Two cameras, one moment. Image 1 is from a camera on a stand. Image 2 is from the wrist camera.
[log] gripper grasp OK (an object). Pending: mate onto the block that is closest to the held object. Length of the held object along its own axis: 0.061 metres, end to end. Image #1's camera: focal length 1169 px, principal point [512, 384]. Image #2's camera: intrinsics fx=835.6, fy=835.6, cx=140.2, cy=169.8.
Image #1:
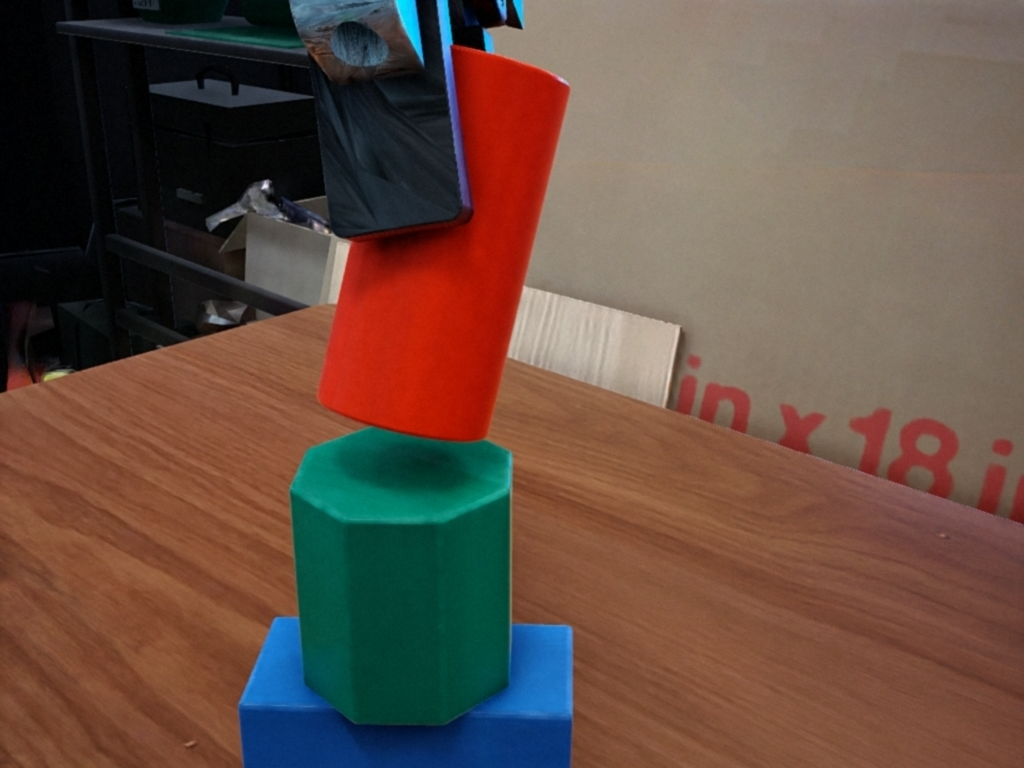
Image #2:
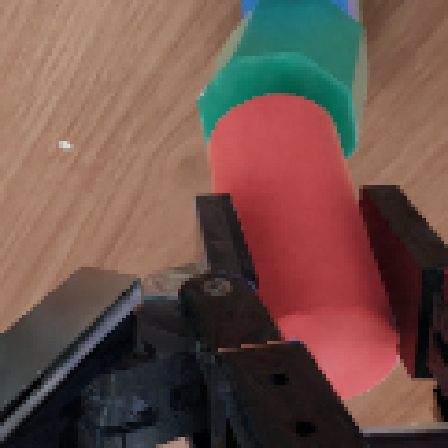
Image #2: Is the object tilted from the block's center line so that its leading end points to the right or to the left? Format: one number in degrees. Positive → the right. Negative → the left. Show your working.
Leading end at [271, 143]
50 mm back along its center line: [309, 314]
If it were straight, that would be at [233, 276]
The difference has a component of 84.6 px to the right
At about 5.41 px/mm, that's 84.6 / 5.41 = 15.6 mm
Its tail end leans asin(15.6 / 50) = 18° that way, so its leading end points to the left
Final answer: -18

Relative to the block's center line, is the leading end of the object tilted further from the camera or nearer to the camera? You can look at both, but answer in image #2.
nearer

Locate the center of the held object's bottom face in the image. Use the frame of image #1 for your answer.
[402, 418]

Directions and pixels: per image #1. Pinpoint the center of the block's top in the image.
[403, 467]

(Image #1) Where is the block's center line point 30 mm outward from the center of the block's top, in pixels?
[397, 301]

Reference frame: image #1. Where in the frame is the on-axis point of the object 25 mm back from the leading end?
[435, 275]

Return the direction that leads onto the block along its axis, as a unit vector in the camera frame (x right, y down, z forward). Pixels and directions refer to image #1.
[0.00, 0.93, 0.37]

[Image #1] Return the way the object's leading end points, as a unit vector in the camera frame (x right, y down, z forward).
[-0.23, 0.96, 0.12]

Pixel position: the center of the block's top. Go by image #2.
[275, 125]

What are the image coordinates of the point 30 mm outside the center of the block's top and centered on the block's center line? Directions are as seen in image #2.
[256, 191]

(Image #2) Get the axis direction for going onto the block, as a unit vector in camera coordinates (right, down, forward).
[0.27, -0.52, 0.81]

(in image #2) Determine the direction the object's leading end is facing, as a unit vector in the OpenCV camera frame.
[-0.03, -0.67, 0.74]

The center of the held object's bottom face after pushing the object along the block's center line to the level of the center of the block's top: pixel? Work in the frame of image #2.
[276, 125]

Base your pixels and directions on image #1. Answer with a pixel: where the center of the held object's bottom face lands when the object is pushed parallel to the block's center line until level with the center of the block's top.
[403, 466]

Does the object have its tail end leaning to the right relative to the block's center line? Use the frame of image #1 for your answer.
yes
